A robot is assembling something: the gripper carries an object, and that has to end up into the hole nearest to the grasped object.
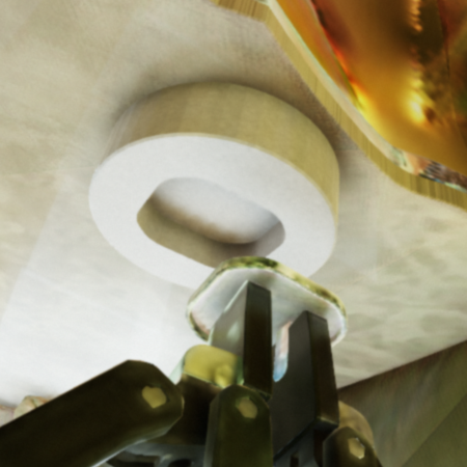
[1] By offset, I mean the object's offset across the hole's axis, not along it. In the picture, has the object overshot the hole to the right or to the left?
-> It has overshot to the right.
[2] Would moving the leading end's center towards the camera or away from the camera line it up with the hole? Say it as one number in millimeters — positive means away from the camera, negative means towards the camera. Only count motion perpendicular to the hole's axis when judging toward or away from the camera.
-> 4.4
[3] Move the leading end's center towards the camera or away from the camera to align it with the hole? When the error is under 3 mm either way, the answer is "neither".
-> away
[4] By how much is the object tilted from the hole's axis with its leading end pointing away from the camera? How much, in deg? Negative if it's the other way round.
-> 13.7
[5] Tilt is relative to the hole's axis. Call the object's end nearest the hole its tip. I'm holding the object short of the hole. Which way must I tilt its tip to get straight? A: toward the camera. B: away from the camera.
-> A
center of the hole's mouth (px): (209, 228)
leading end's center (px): (266, 314)
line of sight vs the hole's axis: 53.4°
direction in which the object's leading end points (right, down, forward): [0.10, -0.63, 0.77]
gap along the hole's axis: 28.5 mm
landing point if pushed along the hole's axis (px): (277, 231)
